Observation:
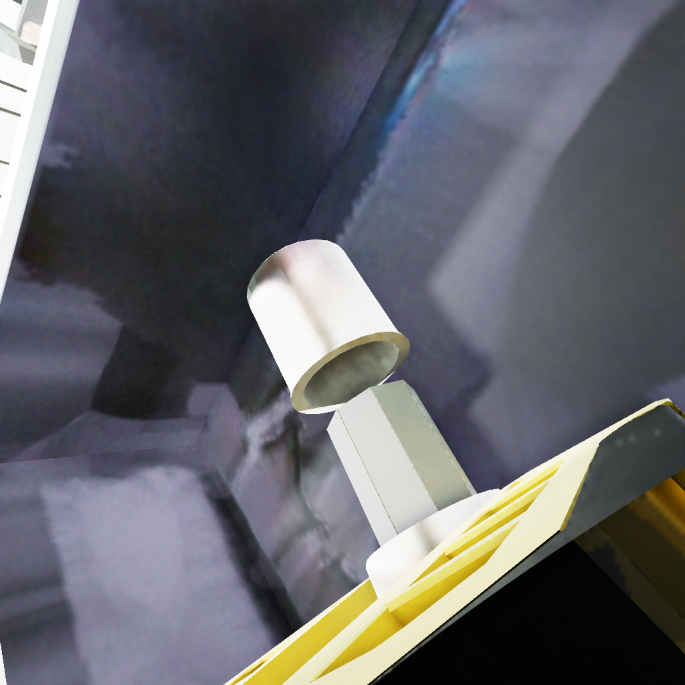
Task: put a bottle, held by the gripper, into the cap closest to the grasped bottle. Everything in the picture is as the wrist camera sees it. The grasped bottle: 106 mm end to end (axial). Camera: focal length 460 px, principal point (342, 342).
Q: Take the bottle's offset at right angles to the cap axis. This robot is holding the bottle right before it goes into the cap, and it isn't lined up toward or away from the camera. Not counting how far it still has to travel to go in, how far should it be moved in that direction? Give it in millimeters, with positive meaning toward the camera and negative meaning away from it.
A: +4.5 mm
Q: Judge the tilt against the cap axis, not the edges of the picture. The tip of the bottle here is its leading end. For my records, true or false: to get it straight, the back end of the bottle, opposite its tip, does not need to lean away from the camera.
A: False
